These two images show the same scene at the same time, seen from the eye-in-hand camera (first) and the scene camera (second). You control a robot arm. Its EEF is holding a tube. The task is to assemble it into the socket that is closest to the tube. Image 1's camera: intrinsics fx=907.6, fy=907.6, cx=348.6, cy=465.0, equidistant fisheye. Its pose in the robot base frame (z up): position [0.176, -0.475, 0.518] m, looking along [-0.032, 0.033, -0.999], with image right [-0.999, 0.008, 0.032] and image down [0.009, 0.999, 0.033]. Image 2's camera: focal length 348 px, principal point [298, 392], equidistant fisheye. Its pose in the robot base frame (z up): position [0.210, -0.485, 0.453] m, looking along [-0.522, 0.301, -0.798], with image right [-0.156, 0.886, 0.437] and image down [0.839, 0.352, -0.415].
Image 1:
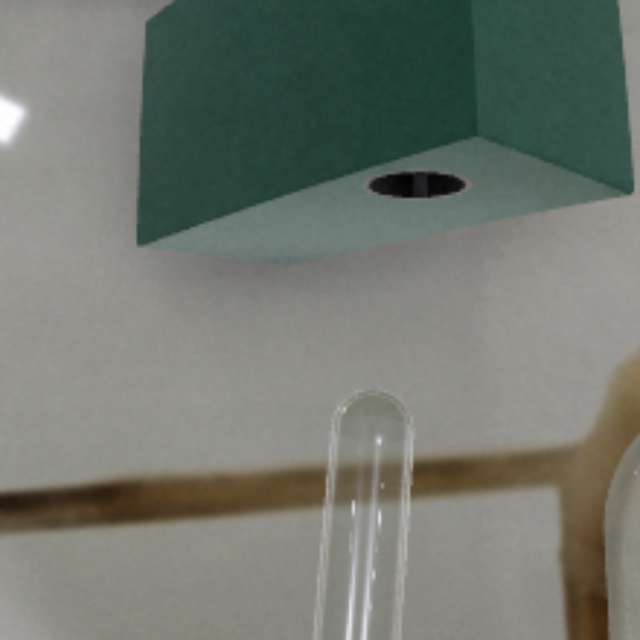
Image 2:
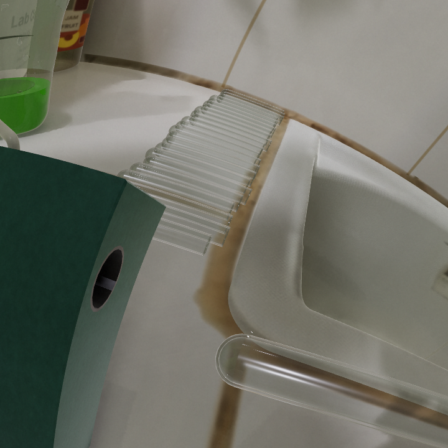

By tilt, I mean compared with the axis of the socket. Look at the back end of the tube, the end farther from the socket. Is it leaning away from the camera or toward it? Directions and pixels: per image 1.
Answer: Toward it
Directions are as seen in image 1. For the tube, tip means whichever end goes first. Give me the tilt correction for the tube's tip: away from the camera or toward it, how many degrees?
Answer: Toward the camera, 18°
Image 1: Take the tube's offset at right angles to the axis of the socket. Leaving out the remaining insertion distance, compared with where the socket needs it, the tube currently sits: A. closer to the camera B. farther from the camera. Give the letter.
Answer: B
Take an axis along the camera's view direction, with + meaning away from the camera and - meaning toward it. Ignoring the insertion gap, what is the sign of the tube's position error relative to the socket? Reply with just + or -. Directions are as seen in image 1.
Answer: +
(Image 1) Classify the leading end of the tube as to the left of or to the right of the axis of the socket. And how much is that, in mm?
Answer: left, 6.2 mm
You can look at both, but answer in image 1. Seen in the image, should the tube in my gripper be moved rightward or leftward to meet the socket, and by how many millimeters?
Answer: Rightward, 6.2 mm
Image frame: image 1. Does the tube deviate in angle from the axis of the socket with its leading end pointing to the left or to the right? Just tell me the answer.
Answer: right
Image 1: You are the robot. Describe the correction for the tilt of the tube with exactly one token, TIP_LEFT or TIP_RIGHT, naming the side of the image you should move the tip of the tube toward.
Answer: TIP_LEFT
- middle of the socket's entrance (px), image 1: [417, 185]
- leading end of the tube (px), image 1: [375, 391]
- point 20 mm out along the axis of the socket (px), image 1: [419, 325]
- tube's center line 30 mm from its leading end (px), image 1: [359, 606]
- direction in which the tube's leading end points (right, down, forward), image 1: [0.08, -0.96, 0.28]
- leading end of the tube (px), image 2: [217, 353]
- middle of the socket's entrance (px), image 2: [107, 278]
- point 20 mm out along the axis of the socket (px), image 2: [189, 311]
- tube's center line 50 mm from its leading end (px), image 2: [439, 420]
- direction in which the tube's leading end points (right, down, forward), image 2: [-0.96, -0.29, 0.01]
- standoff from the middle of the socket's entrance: 29.1 mm
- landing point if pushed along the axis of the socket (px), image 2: [94, 304]
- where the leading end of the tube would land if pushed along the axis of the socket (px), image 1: [373, 188]
